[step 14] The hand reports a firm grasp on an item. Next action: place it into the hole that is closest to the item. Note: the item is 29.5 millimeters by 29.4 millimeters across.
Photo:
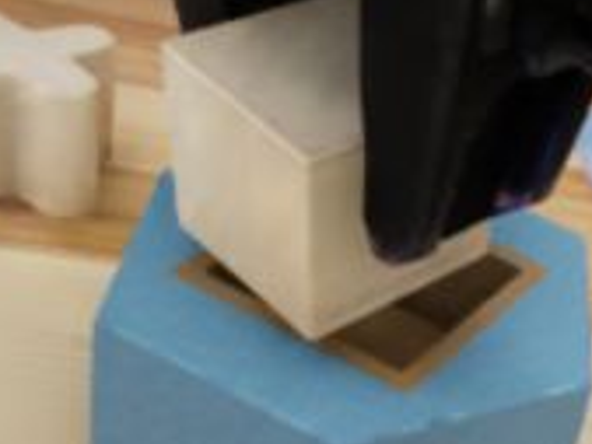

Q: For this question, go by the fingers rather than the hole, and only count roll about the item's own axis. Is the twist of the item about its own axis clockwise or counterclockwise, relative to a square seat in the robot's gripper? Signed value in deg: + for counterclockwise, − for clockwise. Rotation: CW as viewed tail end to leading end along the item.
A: -1
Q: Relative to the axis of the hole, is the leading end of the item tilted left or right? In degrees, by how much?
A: 6° right
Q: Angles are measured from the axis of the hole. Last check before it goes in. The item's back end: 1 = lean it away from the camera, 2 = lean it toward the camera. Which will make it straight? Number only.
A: 1
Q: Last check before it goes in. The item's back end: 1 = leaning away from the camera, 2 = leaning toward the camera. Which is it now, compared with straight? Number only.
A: 2
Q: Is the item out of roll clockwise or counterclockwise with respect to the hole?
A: Clockwise
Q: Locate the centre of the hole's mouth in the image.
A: (373, 270)
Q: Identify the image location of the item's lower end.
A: (337, 240)
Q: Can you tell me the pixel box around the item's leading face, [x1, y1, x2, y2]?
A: [177, 153, 489, 345]
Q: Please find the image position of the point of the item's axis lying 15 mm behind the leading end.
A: (337, 155)
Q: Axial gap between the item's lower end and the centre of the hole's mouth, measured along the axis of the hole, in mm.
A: 4.6 mm
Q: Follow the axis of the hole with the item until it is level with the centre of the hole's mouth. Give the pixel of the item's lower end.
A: (333, 266)
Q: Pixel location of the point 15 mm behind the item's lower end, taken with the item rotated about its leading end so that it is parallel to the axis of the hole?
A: (350, 150)
